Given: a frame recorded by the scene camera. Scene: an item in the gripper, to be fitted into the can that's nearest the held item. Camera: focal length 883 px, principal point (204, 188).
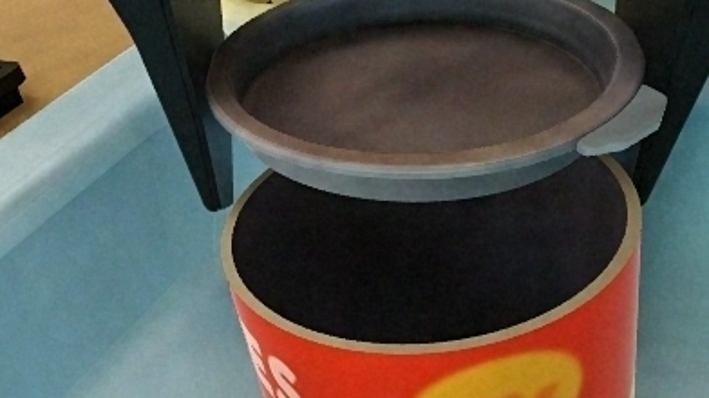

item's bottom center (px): (413, 99)
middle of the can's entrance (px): (417, 213)
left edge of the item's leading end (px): (237, 111)
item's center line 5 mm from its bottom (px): (413, 71)
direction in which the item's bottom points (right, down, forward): [0.15, 0.82, 0.55]
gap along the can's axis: 11.3 mm
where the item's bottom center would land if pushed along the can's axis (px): (421, 158)
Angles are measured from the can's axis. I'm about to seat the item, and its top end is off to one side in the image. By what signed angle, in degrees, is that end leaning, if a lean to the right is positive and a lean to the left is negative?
5.3°
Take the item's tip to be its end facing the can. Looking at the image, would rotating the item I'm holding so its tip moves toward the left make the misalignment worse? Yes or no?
Yes
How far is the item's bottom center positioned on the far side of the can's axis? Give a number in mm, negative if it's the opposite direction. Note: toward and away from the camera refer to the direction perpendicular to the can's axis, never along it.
16.0
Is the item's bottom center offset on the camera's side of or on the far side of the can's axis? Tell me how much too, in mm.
far side, 16.0 mm
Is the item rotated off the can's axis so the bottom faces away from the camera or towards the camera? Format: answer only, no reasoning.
away
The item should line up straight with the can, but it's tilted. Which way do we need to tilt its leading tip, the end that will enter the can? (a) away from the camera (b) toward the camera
b
